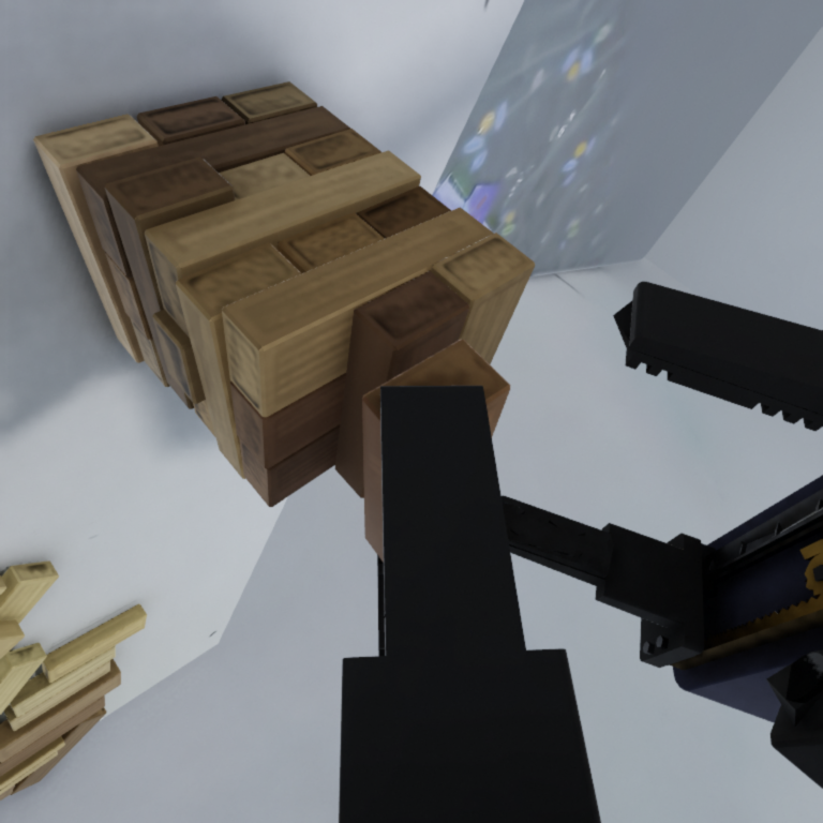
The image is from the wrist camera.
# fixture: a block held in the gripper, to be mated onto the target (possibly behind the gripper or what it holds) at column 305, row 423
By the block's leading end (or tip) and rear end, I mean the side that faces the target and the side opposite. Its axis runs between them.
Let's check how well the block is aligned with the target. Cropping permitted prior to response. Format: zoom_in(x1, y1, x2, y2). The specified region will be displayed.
zoom_in(210, 250, 560, 600)
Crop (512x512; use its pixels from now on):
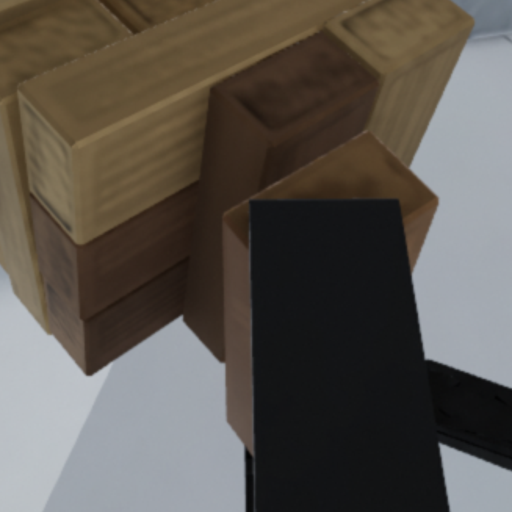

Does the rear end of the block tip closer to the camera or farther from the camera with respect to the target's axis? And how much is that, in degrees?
3.9° closer

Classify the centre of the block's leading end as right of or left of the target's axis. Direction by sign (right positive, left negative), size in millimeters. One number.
+11

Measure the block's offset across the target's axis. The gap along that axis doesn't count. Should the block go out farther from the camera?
Yes

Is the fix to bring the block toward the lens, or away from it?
Away from the lens, 3 mm.

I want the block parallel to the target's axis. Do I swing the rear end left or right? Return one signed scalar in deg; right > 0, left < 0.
+3.8

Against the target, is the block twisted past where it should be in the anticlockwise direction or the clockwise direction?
anticlockwise

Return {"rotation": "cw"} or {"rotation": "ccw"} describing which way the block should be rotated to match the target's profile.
{"rotation": "cw"}
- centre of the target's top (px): (139, 254)
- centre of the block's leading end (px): (282, 301)
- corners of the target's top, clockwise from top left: (77, 250), (199, 180), (189, 257), (82, 325)
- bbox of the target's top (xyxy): [77, 180, 199, 325]
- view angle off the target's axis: 64.5°
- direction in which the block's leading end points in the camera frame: [-0.61, -0.69, 0.39]
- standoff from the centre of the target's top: 23 mm
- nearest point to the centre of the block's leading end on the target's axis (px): (231, 356)
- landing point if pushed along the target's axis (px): (186, 202)
